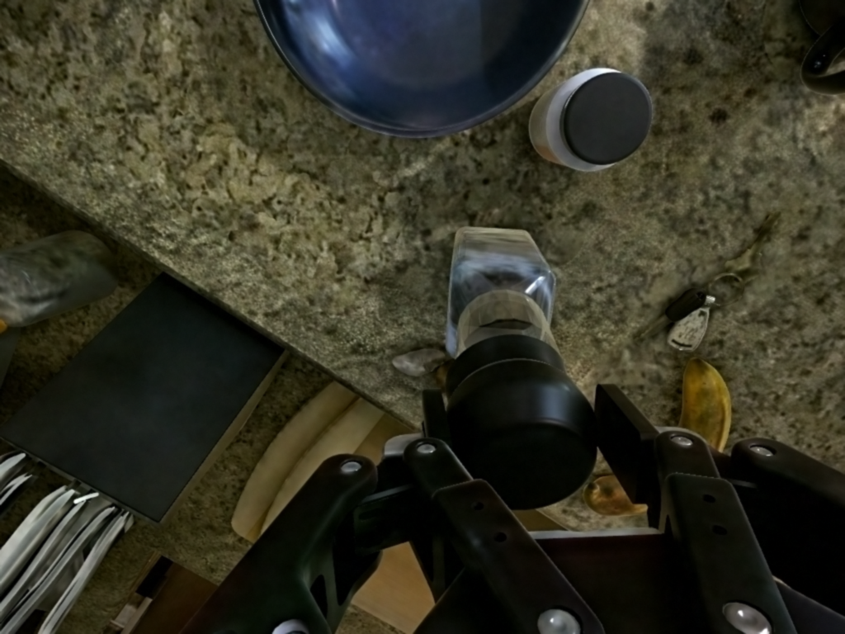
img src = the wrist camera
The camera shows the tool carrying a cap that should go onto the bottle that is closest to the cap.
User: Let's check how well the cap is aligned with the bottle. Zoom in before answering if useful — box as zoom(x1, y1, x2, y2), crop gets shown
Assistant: zoom(380, 260, 610, 490)
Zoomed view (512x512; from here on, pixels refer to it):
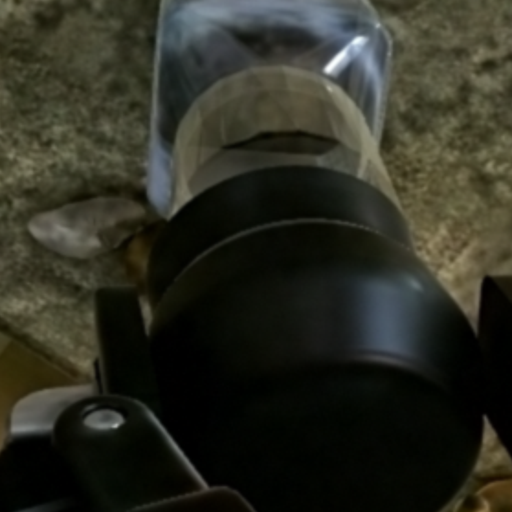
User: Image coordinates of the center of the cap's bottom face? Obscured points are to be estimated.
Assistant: (279, 274)
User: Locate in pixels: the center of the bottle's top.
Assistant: (285, 242)
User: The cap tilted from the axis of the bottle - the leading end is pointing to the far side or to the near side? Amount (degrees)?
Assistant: 13° to the near side
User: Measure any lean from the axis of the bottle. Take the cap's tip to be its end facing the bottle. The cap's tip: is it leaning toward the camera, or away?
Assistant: toward
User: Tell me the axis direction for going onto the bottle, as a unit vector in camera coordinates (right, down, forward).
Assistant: [0.09, -0.36, 0.93]
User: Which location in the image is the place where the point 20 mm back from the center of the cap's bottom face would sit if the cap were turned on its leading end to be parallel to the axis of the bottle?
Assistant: (288, 335)
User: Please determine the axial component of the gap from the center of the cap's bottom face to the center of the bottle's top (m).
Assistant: 0.0115
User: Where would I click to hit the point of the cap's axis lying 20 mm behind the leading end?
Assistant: (300, 356)
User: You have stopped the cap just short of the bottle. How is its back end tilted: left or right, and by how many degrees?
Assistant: Right, 4°
